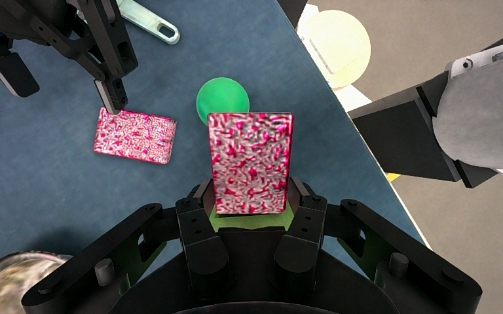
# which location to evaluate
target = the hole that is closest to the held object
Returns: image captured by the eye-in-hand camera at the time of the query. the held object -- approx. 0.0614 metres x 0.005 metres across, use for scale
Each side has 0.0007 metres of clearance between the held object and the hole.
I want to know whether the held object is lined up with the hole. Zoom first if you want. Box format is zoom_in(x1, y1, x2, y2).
zoom_in(190, 90, 350, 250)
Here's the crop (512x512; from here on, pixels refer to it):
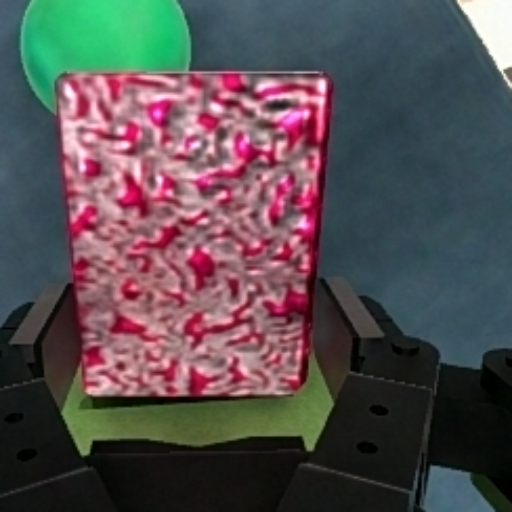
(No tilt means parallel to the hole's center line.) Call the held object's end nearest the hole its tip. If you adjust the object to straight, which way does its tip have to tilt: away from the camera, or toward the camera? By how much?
Away from the camera, 4 degrees
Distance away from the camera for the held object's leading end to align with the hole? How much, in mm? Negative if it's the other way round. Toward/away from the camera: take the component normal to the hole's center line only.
2.3
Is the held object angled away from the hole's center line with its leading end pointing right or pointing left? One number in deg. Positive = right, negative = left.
-1
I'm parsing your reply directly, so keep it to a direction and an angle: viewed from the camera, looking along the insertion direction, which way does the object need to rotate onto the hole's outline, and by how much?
counterclockwise 3°
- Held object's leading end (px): [197, 393]
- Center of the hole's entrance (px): [190, 394]
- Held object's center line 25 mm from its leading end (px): [196, 318]
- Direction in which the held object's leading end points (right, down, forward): [0.00, 0.91, 0.42]
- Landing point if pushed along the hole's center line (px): [197, 400]
